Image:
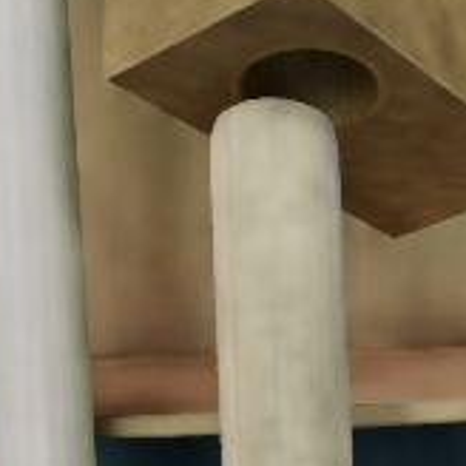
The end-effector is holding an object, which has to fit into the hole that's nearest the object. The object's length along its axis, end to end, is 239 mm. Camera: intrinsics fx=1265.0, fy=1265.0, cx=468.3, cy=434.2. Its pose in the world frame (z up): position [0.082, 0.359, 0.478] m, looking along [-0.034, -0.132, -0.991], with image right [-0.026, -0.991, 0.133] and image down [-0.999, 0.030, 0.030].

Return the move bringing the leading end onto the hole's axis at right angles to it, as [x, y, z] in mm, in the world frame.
[-0.1, -4.5, -0.3]
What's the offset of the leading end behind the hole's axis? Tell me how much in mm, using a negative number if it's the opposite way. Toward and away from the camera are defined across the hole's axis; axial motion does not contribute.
-0.3
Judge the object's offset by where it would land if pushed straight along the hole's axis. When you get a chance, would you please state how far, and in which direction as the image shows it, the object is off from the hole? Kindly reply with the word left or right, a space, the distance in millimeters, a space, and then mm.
left 4.5 mm
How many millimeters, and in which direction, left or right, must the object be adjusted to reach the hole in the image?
4.5 mm, right
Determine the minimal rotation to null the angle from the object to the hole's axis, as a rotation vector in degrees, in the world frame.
[0, 8, 0]
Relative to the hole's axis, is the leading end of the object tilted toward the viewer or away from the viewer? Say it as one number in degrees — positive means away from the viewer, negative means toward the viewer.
-8
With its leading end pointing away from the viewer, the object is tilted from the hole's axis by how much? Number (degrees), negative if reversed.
-8
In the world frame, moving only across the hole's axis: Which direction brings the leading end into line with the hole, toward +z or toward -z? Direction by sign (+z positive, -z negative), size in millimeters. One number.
-0.3
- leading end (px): [273, 112]
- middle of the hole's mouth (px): [309, 90]
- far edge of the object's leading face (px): [274, 135]
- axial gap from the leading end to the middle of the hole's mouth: 3.4 mm
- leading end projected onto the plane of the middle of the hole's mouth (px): [272, 88]
